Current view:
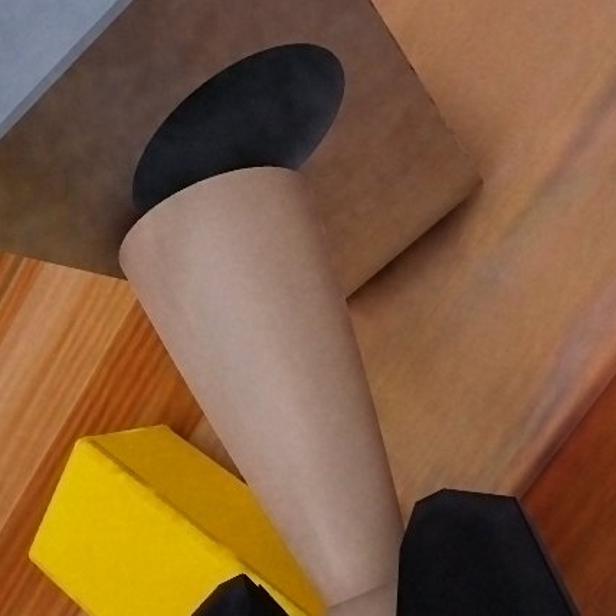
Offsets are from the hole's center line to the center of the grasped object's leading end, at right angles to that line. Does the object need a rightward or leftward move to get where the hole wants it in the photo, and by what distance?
Rightward, 8.0 mm
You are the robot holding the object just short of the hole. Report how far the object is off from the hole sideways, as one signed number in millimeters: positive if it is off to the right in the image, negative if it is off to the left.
-8.0 mm
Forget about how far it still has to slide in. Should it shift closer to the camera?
Yes
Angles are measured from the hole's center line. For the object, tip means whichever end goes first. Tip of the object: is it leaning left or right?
Right.
